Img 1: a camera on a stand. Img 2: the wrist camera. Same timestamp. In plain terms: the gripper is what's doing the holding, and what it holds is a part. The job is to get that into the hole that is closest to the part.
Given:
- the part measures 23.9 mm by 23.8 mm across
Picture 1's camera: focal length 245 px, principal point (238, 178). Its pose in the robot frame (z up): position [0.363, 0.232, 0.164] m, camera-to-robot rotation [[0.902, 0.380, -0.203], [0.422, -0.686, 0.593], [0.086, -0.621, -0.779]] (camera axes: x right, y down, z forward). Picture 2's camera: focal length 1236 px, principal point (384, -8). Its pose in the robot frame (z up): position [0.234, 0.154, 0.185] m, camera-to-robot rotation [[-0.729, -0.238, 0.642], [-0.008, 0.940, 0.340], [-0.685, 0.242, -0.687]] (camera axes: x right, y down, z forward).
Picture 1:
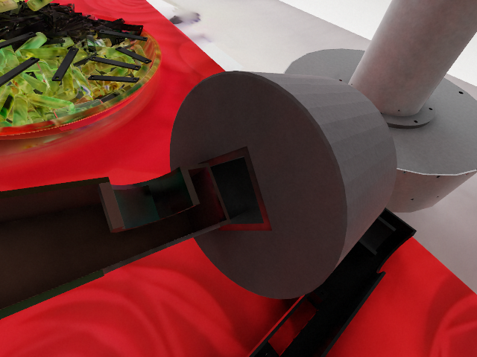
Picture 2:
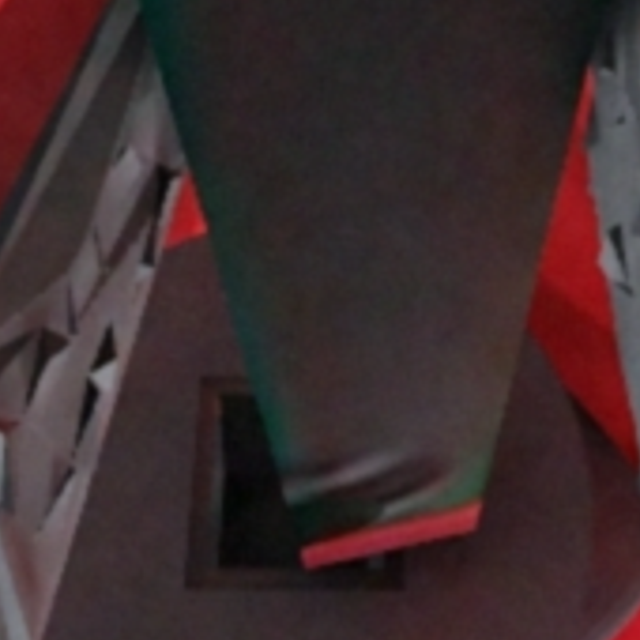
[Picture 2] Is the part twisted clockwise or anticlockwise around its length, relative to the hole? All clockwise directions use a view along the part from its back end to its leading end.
anticlockwise
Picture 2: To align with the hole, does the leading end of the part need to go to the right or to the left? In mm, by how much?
left, 10.6 mm
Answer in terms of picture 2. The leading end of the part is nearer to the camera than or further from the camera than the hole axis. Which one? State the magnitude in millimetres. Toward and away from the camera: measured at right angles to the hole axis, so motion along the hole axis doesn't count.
further, 1.1 mm
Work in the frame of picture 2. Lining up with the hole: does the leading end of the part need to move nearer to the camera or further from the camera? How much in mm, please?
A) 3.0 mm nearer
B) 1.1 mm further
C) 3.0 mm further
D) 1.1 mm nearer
D
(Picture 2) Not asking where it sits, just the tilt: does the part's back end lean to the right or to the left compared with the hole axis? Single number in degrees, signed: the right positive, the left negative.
-4
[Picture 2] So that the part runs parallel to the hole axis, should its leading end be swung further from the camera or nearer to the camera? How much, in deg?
nearer, 6°
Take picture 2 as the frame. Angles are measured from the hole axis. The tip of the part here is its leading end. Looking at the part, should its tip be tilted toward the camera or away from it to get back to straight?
toward
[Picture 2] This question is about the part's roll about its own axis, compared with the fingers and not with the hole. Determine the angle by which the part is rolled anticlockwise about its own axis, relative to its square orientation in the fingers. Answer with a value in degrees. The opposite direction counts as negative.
15
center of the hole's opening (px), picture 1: (231, 193)
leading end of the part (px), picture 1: (201, 201)
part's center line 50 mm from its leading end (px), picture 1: (48, 245)
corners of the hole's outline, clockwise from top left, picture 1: (203, 168), (243, 155), (264, 223), (220, 224)
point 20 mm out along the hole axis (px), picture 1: (188, 211)
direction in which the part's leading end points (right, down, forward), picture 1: [0.66, -0.15, 0.74]
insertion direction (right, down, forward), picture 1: [0.69, -0.26, 0.68]
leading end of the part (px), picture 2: (373, 461)
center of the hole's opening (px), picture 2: (297, 477)
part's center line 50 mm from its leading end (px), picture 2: (367, 340)
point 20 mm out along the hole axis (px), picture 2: (300, 424)
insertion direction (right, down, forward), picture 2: [-0.07, 0.65, 0.76]
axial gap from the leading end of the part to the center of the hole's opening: 7.1 mm
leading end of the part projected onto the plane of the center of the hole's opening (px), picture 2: (370, 478)
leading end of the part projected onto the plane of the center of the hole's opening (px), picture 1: (214, 196)
